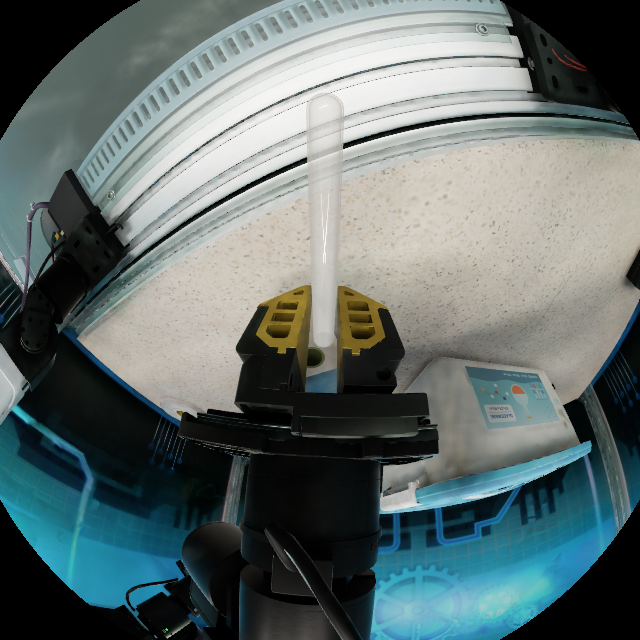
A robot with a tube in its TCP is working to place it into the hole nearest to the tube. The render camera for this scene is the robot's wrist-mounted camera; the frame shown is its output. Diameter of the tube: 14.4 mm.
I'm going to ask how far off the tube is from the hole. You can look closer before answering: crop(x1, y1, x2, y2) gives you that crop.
crop(270, 260, 400, 390)
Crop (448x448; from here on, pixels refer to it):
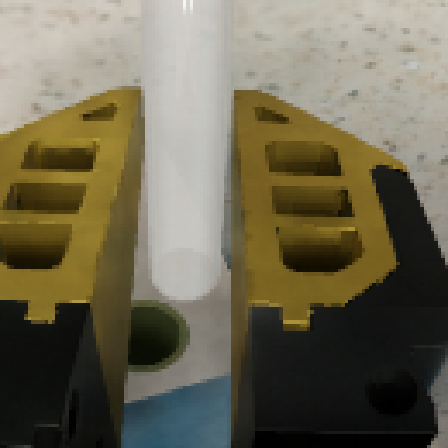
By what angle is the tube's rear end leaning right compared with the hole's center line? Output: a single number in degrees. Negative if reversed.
0
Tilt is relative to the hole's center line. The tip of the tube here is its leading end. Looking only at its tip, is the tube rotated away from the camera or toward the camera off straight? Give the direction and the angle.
Away from the camera, 5°
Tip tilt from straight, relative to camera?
5° away from the camera.
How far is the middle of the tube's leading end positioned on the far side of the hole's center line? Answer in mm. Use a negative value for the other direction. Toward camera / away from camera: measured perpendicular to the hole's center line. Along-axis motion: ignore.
-0.3
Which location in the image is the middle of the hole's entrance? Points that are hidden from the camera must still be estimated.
(142, 335)
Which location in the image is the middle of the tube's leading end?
(184, 273)
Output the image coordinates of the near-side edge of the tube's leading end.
(185, 301)
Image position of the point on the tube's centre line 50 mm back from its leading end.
(186, 97)
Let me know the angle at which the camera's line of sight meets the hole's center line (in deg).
37 degrees
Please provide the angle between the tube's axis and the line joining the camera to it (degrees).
36 degrees
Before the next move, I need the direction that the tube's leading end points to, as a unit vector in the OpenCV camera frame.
[0.00, 0.65, 0.76]
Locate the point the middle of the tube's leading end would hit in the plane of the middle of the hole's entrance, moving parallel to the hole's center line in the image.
(184, 335)
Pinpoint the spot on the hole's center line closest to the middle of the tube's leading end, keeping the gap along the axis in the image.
(140, 273)
